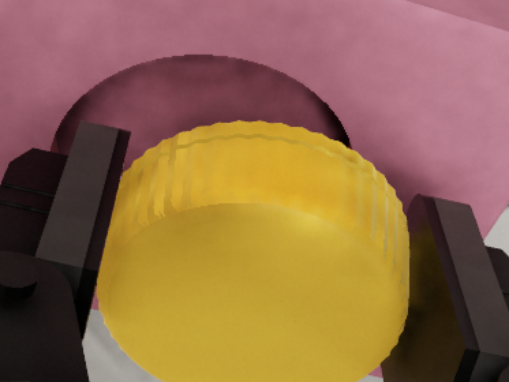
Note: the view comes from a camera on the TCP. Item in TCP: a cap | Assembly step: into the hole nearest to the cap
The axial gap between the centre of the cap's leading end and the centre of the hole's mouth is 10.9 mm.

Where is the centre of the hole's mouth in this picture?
x=201, y=177

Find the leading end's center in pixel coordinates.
x=255, y=234

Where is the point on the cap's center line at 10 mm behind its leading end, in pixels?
x=251, y=291

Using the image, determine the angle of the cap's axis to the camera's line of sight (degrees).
45°

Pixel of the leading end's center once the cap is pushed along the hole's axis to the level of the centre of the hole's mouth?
x=254, y=178

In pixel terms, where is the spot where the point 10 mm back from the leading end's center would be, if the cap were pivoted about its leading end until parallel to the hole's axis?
x=257, y=291

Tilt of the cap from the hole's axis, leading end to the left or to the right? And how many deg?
Right, 4°

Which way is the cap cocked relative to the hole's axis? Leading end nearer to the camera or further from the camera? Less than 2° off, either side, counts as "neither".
neither

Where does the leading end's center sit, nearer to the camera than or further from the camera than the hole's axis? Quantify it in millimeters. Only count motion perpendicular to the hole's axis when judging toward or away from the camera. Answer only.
Further, 0.3 mm

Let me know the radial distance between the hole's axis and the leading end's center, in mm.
7.3 mm
